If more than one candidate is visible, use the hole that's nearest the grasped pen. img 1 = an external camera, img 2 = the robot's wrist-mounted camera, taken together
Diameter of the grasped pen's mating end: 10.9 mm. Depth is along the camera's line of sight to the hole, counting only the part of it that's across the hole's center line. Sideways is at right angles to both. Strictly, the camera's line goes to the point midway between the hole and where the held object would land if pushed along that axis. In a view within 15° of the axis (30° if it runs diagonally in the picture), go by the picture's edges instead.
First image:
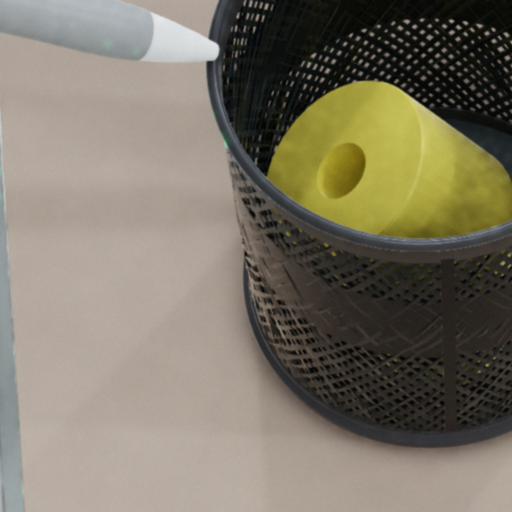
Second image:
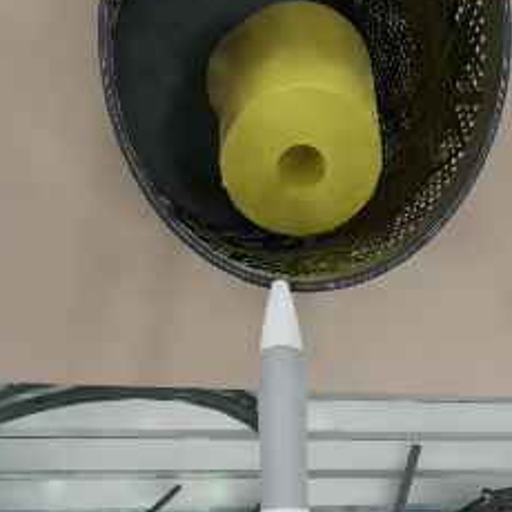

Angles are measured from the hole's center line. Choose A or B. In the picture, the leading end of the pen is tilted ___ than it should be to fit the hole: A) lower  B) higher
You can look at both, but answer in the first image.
B

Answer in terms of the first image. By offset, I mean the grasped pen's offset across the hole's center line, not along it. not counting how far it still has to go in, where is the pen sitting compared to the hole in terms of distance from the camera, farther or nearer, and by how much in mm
farther, 4.1 mm

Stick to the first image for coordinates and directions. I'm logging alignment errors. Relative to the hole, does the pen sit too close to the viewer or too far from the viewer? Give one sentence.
It sits too far from the viewer.

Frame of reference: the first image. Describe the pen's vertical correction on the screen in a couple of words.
Move it down

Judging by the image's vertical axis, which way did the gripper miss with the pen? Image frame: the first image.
Up

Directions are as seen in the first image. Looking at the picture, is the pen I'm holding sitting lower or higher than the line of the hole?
higher

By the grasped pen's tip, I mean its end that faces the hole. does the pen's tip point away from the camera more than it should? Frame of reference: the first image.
no
